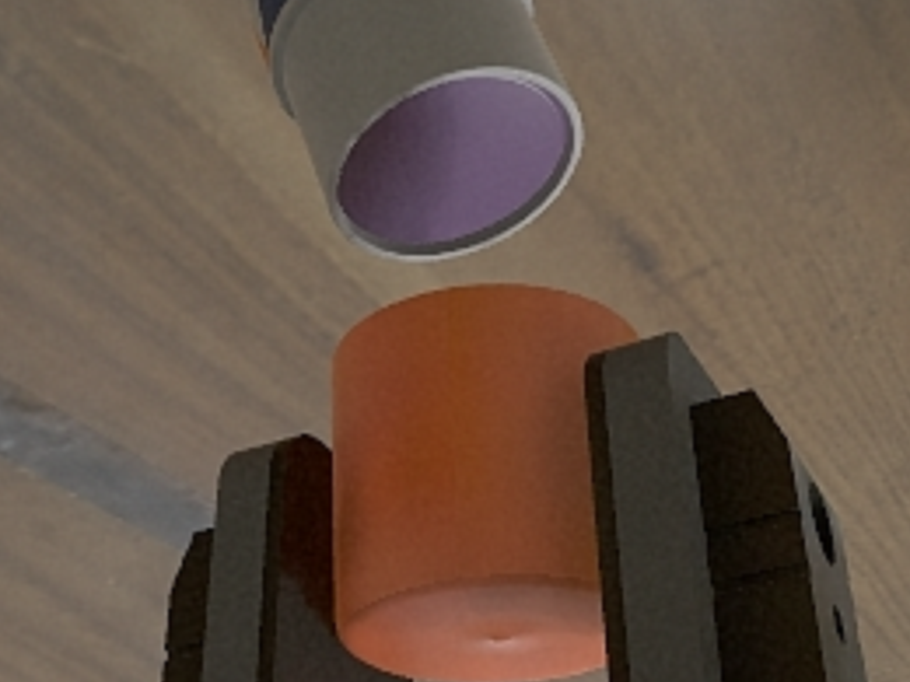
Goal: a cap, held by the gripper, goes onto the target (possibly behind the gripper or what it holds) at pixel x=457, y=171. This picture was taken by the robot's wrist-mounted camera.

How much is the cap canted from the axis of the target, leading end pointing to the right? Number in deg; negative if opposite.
+16.5
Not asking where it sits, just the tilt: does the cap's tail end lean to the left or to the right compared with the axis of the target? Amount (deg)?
Left, 16.5 deg
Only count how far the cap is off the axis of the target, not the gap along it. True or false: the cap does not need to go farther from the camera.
True
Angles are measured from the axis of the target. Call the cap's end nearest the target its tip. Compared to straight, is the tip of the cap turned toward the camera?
Yes
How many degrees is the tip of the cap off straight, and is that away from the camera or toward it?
2.3°, toward the camera
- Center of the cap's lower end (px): [487, 366]
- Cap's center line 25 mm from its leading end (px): [500, 639]
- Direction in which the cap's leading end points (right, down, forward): [-0.03, -0.89, 0.46]
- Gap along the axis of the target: 20 mm
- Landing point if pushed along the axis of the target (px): [421, 203]
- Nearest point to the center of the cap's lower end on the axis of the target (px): [526, 335]
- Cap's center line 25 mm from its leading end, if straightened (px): [586, 613]
